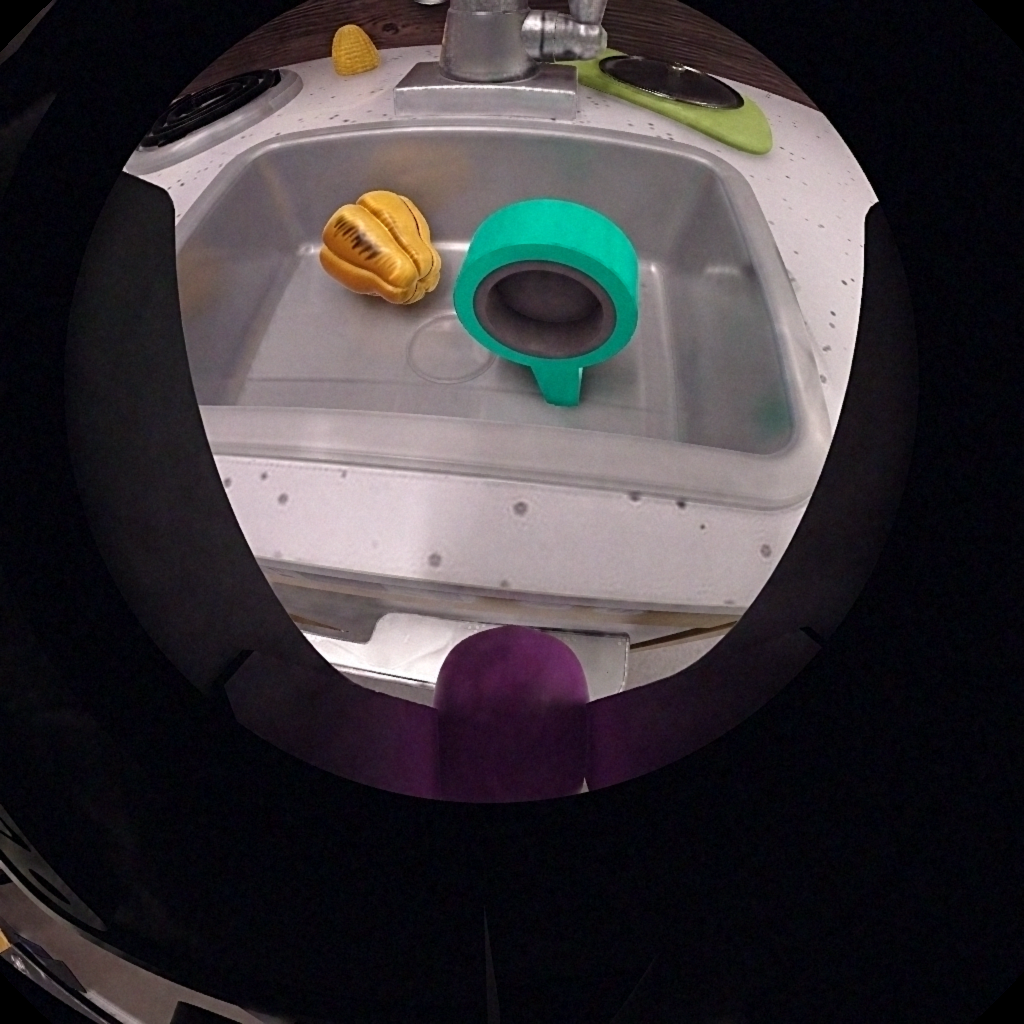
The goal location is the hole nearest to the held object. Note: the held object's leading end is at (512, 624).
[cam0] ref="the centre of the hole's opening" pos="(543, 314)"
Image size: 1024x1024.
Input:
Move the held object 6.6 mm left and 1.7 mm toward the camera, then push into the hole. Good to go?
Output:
Not yet. Tilt the held object's tail end 9° left and 3° away from the camera, pivoting on its leading end. Then make that move, and slide it straight in.
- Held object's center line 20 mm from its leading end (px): (511, 705)
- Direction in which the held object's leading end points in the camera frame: [0.01, -0.93, 0.37]
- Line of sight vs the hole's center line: 47°
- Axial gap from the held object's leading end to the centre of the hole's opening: 97.4 mm
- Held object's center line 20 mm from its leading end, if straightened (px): (498, 703)
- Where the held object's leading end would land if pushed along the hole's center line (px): (563, 321)
